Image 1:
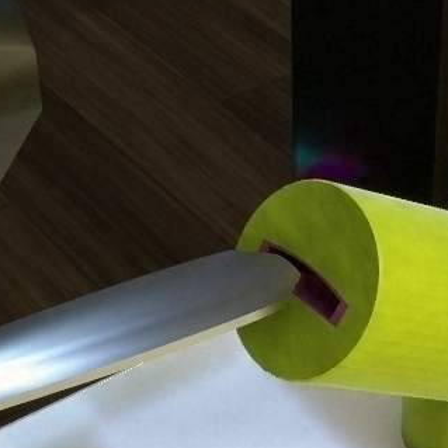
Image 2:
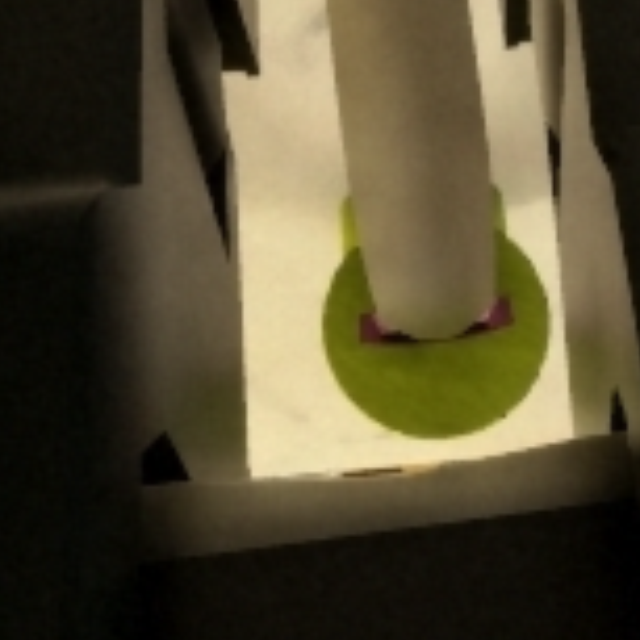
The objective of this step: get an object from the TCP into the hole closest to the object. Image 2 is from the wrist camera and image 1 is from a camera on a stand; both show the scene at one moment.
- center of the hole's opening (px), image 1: [301, 279]
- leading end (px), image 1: [287, 266]
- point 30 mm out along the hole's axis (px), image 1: [172, 255]
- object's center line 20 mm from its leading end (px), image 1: [189, 301]
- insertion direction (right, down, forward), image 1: [0.72, 0.20, 0.66]
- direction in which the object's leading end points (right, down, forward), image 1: [0.82, -0.21, 0.53]
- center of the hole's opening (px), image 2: [436, 323]
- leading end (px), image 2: [439, 332]
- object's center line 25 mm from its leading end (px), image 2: [426, 233]
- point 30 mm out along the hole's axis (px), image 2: [437, 302]
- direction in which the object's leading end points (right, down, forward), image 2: [0.04, 0.60, 0.80]
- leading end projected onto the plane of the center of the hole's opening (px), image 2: [438, 334]
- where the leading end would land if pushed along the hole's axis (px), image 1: [304, 270]

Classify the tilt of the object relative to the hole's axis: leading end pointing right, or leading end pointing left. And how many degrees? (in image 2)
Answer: 4° right

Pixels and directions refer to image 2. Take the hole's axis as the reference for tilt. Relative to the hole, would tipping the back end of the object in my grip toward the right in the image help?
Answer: Yes

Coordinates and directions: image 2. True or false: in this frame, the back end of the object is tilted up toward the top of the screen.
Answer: True

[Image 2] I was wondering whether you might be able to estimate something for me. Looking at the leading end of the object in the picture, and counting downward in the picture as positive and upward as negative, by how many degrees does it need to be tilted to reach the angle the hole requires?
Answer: -25°

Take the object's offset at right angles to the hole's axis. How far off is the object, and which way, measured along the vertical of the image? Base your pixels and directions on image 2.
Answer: 1.6 mm toward the bottom

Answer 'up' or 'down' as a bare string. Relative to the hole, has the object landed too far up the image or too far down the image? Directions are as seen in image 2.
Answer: down

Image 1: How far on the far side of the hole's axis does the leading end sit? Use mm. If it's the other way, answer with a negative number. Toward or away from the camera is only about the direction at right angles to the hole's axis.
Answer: -0.5

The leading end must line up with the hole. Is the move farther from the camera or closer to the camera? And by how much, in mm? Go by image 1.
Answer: 0.5 mm farther

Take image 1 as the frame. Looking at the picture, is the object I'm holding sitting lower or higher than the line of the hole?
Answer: higher

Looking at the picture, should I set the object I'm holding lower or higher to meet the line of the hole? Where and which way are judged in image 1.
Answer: lower
